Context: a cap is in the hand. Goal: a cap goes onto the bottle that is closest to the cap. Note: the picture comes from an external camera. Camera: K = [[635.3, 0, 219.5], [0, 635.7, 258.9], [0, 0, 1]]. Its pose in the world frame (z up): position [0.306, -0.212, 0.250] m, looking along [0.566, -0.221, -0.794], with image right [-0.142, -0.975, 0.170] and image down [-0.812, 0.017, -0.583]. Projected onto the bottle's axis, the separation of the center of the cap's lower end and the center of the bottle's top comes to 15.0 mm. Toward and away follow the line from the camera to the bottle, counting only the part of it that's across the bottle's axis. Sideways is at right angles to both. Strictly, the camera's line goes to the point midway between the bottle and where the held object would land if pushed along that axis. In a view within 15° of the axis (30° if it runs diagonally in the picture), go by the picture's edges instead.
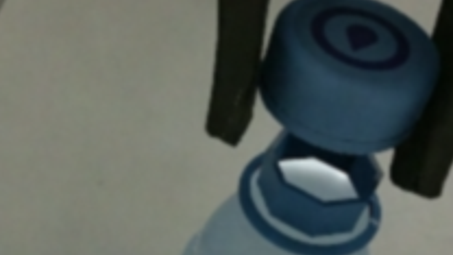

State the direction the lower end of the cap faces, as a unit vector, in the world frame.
[0.00, 0.00, -1.00]
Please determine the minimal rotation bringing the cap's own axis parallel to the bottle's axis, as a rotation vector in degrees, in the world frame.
[0, 0, 0]
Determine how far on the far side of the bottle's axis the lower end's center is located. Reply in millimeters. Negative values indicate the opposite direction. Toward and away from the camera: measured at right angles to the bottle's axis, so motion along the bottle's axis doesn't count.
+1
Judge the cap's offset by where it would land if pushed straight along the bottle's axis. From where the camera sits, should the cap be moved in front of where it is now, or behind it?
in front
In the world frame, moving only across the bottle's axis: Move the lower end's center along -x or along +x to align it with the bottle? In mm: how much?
2 mm -x
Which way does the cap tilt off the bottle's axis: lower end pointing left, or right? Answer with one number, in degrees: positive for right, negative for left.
0
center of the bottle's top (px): [326, 161]
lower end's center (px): [336, 97]
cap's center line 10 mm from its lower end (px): [354, 53]
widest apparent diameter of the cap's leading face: 163 px
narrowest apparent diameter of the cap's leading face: 99 px
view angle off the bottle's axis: 49 degrees
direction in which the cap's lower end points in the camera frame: [-0.17, 0.58, 0.79]
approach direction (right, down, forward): [-0.17, 0.58, 0.79]
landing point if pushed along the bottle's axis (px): [314, 153]
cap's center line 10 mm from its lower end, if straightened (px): [354, 53]
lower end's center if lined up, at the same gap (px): [349, 106]
